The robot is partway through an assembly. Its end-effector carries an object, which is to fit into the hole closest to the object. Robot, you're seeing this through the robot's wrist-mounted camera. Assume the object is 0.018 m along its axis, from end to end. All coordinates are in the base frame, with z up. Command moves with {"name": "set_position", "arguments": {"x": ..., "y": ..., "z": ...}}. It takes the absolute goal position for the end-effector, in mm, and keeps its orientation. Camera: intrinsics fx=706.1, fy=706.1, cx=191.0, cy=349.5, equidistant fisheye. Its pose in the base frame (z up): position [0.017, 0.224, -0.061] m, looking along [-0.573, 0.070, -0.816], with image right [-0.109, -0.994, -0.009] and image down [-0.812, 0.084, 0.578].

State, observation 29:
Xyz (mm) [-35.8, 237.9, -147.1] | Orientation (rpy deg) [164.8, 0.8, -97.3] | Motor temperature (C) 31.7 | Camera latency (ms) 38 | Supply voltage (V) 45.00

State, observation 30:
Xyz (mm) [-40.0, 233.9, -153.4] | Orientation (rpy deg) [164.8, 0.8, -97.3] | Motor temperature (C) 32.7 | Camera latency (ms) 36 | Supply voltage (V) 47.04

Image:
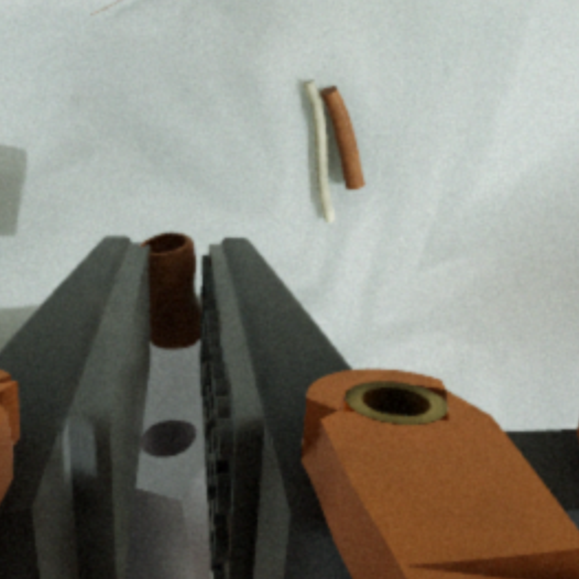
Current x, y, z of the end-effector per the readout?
[-40.0, 233.9, -153.4]
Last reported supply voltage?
47.04 V
